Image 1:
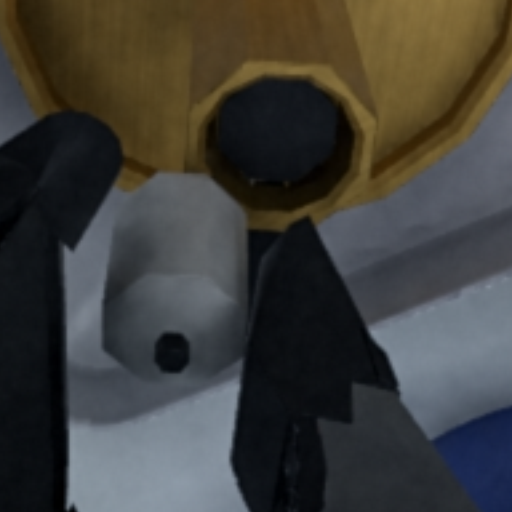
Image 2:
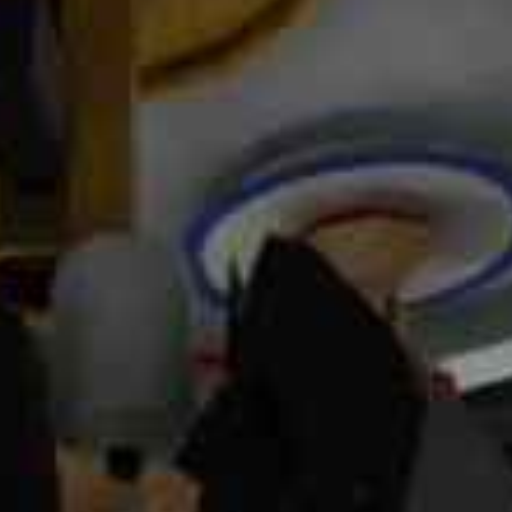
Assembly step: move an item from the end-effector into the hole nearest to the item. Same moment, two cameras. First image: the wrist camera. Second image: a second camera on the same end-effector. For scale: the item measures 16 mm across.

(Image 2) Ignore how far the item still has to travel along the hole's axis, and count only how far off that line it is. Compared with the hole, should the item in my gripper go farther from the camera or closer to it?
It should go farther from the camera.
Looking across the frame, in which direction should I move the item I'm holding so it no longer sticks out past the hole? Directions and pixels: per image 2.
To the left.
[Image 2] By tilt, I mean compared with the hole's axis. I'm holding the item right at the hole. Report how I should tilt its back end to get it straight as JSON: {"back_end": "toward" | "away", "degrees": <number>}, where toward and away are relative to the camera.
{"back_end": "away", "degrees": 5}
